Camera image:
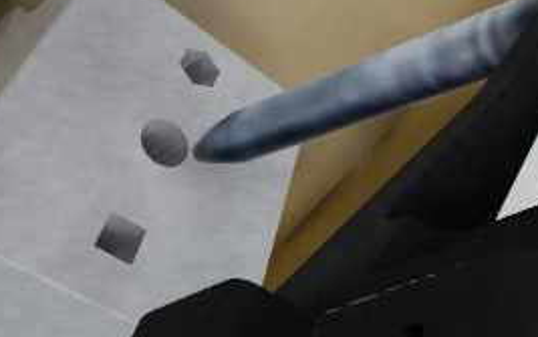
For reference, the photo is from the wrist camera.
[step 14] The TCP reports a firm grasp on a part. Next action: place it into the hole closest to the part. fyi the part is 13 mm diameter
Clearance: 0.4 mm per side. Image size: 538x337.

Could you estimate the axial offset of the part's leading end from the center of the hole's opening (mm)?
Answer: 9
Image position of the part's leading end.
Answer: [203, 150]
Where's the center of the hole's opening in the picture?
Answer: [165, 142]
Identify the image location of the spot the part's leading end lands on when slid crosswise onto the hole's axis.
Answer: [189, 126]
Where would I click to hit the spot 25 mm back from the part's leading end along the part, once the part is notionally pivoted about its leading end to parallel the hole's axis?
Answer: [272, 104]
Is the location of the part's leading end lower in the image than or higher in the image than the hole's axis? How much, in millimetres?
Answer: 7 mm lower
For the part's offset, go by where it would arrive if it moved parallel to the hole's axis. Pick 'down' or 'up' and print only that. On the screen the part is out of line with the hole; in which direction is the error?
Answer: down
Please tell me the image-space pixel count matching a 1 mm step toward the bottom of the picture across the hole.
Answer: 3.8
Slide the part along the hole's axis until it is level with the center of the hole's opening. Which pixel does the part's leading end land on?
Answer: [180, 166]
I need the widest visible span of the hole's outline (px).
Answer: 54
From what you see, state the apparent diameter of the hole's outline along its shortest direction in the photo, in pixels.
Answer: 42
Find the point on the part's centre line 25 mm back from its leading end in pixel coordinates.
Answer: [260, 129]
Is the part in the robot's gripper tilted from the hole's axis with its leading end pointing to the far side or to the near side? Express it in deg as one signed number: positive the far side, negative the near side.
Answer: 17.6
